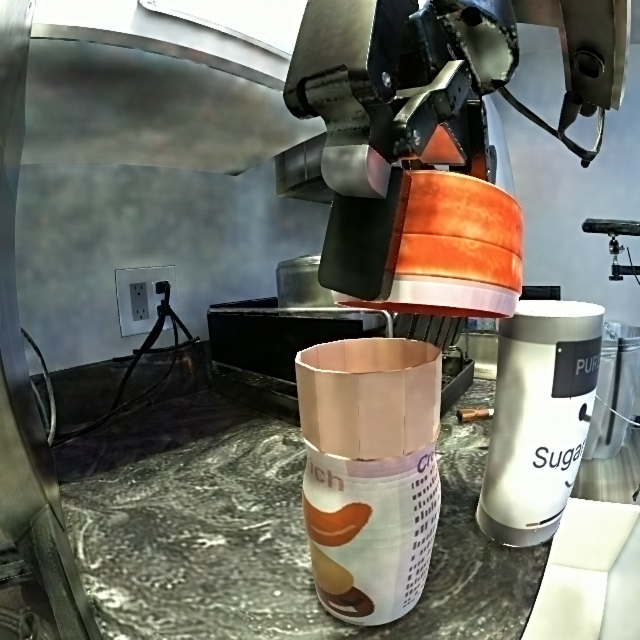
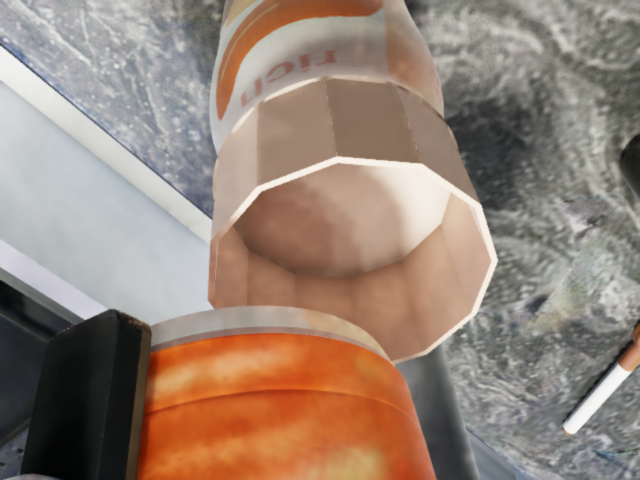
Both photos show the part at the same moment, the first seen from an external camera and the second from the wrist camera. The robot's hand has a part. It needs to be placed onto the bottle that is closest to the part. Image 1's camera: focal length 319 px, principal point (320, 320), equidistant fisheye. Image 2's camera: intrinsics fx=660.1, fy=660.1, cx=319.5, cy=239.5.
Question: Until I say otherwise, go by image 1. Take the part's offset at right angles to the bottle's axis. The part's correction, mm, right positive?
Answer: -23 mm

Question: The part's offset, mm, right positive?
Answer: 23 mm

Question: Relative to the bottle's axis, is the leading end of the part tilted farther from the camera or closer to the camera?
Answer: closer

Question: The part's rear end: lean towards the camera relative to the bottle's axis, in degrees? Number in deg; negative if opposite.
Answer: -9

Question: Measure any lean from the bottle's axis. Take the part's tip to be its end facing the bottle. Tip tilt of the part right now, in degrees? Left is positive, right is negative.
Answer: +7°

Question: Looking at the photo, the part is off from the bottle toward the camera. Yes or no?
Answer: Yes

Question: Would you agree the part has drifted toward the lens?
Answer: Yes
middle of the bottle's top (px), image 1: (368, 351)
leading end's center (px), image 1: (423, 310)
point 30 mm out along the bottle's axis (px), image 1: (365, 283)
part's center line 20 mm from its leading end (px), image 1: (426, 256)
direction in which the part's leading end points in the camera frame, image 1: [-0.08, 1.00, 0.01]
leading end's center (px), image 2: (236, 398)
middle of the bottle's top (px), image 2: (351, 280)
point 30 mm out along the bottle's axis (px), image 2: (368, 389)
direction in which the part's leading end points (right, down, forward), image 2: [-0.16, -0.74, 0.65]
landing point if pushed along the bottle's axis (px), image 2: (238, 330)
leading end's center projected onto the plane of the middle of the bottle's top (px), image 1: (423, 362)

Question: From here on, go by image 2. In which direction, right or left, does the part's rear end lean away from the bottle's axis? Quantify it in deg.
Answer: 6° right

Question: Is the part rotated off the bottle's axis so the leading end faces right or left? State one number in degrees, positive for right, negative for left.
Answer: -6

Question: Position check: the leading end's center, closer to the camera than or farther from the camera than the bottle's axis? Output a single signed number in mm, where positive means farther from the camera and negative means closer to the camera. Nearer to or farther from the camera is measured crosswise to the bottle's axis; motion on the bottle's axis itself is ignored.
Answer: 14
